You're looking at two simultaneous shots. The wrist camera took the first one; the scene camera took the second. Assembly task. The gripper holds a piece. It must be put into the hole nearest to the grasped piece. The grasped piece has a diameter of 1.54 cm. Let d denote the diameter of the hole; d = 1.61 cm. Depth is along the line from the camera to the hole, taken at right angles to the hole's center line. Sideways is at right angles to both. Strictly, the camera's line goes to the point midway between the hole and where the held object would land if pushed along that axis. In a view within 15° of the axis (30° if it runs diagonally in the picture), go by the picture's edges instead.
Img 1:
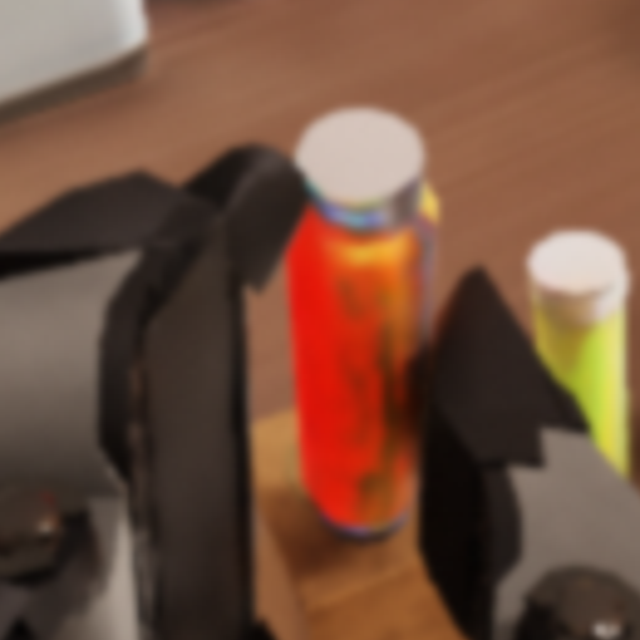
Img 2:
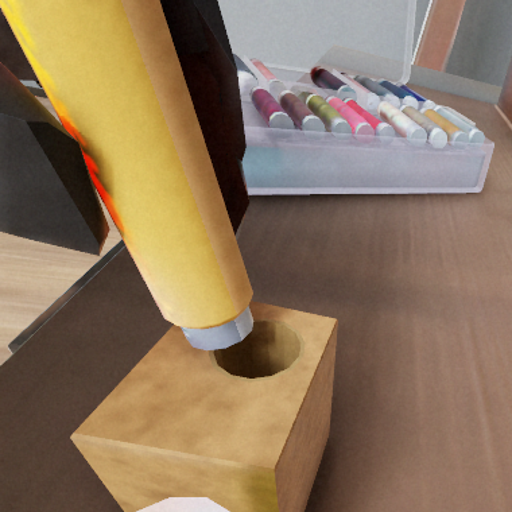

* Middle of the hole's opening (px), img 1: (349,461)
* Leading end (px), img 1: (364,500)
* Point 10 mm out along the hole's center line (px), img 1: (343,408)
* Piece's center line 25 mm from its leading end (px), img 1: (362,386)
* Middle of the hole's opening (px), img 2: (259,347)
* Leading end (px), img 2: (221,329)
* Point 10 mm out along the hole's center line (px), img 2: (254,309)
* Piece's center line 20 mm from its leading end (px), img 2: (183,237)
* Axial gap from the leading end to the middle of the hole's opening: 1.6 mm
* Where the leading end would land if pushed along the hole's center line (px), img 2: (222,335)
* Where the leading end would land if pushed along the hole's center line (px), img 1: (364,508)
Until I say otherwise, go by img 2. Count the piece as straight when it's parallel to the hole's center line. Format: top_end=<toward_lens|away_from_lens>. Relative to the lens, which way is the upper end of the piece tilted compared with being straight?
top_end=away_from_lens
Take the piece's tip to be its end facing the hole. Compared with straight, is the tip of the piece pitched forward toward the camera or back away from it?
The tip is pitched forward toward the camera.
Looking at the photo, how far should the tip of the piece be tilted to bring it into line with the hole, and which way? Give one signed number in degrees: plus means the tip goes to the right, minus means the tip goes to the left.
-8.7°
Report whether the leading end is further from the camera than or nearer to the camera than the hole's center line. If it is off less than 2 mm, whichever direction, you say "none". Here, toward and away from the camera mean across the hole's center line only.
Further
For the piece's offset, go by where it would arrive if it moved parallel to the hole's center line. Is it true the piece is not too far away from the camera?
No
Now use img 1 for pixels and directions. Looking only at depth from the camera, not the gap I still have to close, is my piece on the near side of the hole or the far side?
It's on the near side.
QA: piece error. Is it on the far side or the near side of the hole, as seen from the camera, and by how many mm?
Near side, 7.8 mm
